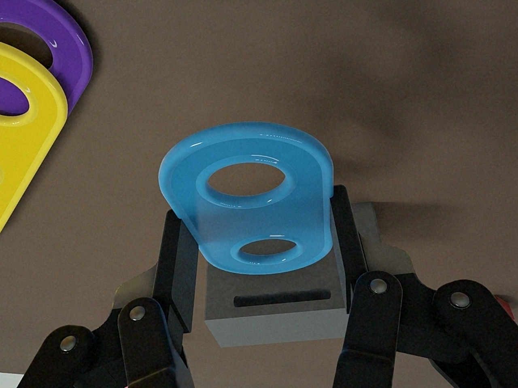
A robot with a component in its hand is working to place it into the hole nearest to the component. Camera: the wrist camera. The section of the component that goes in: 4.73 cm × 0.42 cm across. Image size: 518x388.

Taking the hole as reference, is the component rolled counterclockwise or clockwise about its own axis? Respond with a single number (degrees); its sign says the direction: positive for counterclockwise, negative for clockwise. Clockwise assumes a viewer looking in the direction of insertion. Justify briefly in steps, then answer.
Across its leading end, its midline runs from (257, 271) to (293, 267)
Matched to the hole, that would run from (257, 271) to (294, 267)
So it's rolled about 1° counterclockwise
Final answer: 1
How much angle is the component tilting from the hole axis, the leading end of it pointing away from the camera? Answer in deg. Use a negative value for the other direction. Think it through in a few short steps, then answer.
If it were straight, the component would be seen about 29° from end-on
It's seen about 21° from end-on
Its rear end leans 29 - 21 = 8° closer to the camera, so its leading end points farther from the camera
Final answer: 8
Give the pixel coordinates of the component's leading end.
(275, 269)
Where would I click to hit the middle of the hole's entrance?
(281, 297)
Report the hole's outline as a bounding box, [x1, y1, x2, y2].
[233, 287, 331, 307]
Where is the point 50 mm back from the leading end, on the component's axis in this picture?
(259, 221)
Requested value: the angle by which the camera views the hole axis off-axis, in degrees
25 degrees
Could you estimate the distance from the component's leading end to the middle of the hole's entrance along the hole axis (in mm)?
30.0 mm
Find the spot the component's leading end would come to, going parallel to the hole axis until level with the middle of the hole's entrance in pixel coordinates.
(282, 297)
